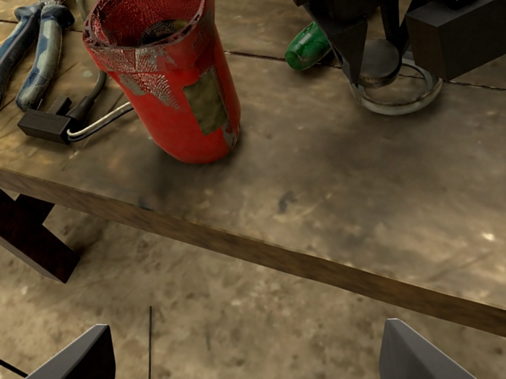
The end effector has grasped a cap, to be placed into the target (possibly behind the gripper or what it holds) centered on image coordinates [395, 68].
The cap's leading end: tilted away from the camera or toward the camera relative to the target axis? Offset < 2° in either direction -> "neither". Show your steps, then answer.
Leading end at [374, 68]
10 mm back along its center line: [375, 59]
If it were straight, that would be at [374, 56]
The difference has a component of 2.5 px toward the camera
At about 1.15 px/mm, that's 2.5 / 1.15 = 2.2 mm
Its top leans asin(2.2 / 10) = 13° that way, so its leading end points away from the camera
Final answer: Away
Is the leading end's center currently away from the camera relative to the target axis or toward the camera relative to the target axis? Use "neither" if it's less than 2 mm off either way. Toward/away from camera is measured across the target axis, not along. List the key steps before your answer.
Leading end at [374, 68], target at [395, 68]
Gap along the axis ≈ 12.8 mm
Pushed straight in, it lands at [374, 82]
Its miss has a component of 13.2 px toward the camera
Scale that way ≈ 1.1 px/mm
Offset = 13.2 / 1.1 = 12.0 mm
Final answer: Toward
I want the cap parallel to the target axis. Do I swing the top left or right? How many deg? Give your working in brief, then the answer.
Leading end at [374, 68]
10 mm back along its center line: [375, 59]
If it were straight, that would be at [374, 56]
The difference has a component of 1.2 px right
At about 1.64 px/mm, that's 1.2 / 1.64 = 0.7 mm
Its top leans asin(0.7 / 10) = 4° that way, so its leading end points left
Final answer: Left, 4°
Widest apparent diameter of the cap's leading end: 51 px
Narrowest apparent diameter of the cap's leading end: 42 px
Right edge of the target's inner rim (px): [442, 66]
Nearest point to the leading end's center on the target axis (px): [396, 53]
